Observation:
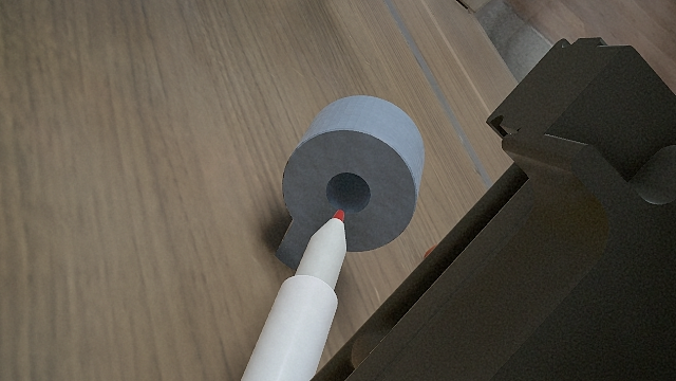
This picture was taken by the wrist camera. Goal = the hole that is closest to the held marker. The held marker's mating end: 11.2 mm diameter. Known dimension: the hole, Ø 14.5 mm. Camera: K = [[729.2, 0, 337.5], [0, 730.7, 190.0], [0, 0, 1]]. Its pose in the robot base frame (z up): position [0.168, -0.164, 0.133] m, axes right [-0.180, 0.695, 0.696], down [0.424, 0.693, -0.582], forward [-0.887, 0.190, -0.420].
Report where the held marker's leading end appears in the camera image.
(341, 211)
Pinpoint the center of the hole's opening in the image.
(348, 193)
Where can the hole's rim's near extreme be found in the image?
(355, 174)
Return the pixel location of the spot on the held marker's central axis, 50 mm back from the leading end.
(296, 328)
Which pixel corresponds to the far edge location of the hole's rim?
(340, 211)
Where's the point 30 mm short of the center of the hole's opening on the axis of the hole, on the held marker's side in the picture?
(330, 238)
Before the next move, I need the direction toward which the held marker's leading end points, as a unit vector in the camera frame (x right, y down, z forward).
[0.23, -0.57, 0.79]
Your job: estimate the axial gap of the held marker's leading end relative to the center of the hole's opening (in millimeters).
12 mm
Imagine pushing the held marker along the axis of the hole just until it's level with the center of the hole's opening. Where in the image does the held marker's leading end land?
(347, 194)
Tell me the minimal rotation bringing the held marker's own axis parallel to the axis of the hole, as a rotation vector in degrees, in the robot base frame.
[0, -9, -5]
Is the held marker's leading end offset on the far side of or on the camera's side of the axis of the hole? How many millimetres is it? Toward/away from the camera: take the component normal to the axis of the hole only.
0 mm
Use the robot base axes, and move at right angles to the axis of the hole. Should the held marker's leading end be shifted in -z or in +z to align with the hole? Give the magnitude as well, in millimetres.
0 mm
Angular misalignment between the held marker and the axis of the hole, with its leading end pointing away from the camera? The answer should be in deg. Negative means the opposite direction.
-11
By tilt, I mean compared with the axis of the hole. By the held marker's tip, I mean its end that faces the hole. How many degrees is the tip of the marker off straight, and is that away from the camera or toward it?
11°, toward the camera
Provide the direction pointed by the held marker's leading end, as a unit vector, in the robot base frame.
[-0.98, -0.09, 0.16]
